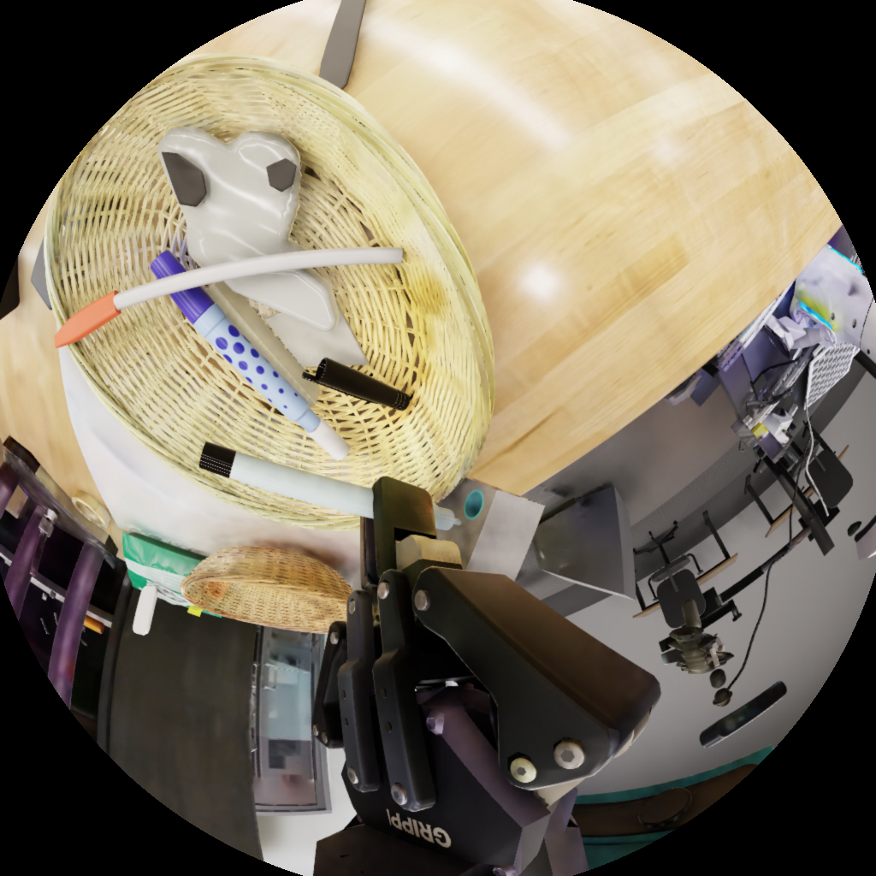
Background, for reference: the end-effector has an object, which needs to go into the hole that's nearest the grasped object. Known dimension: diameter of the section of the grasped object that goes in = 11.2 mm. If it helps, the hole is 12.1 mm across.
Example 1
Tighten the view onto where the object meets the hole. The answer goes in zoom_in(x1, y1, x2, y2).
zoom_in(400, 460, 520, 580)
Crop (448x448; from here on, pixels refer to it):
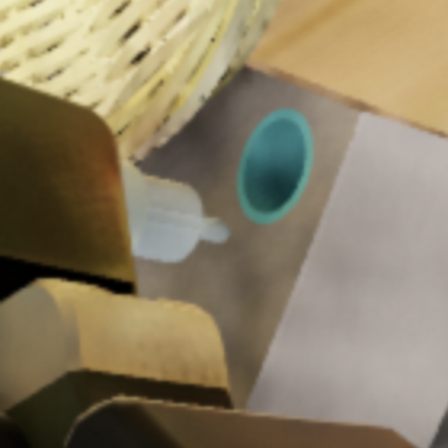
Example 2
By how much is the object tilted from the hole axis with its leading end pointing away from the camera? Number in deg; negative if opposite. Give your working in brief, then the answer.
Leading end at (227, 232)
10 mm back along its center line: (163, 220)
If it were straight, that would be at (158, 215)
The difference has a component of 5.6 px nearer to the camera
At about 4.53 px/mm, that's 5.6 / 4.53 = 1.2 mm
Its back end leans asin(1.2 / 10) = 7° that way, so its leading end points further from the camera
So: 7
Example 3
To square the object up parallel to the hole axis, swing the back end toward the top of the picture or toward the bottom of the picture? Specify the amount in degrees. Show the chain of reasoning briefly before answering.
Leading end at (227, 232)
10 mm back along its center line: (163, 220)
If it were straight, that would be at (158, 215)
The difference has a component of 3.1 px toward the bottom of the picture
At about 8.54 px/mm, that's 3.1 / 8.54 = 0.4 mm
Its back end leans asin(0.4 / 10) = 2° that way, so its leading end points toward the top of the picture
So: up, 2°
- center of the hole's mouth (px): (273, 166)
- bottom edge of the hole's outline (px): (260, 213)
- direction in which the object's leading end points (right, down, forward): [0.78, 0.31, 0.55]
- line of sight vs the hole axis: 54°
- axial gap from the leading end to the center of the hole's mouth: 4.4 mm
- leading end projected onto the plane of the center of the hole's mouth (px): (255, 239)
